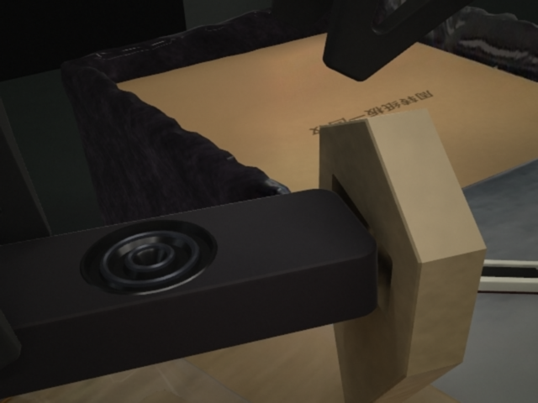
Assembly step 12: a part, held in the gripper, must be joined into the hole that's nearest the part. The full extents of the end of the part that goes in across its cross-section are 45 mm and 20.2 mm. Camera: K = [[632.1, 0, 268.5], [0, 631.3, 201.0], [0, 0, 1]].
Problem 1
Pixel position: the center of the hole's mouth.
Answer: (358, 240)
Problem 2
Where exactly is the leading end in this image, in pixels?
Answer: (358, 242)
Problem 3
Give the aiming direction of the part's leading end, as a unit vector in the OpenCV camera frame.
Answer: [0.97, -0.16, 0.20]
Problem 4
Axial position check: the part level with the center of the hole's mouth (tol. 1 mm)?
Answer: yes
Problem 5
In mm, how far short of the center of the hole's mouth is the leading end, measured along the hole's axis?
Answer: 0.4 mm
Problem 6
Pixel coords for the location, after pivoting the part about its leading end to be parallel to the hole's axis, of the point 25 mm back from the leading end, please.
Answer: (280, 259)
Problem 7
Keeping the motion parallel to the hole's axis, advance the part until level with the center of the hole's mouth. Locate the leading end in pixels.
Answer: (359, 242)
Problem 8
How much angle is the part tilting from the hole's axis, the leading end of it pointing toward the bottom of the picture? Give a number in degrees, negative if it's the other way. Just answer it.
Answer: 1
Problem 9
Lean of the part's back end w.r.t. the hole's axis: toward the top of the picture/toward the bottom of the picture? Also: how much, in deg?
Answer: 1° up
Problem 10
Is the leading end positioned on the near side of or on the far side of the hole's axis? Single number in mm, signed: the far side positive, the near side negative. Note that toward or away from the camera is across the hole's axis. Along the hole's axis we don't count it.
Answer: -0.9
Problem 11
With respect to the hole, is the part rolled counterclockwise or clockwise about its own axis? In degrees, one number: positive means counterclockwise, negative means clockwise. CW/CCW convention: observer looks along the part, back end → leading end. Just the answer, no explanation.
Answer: 8
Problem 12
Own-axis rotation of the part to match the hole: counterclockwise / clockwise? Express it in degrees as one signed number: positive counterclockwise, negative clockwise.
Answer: -8
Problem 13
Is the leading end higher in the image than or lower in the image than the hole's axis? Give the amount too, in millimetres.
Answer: 0.5 mm lower
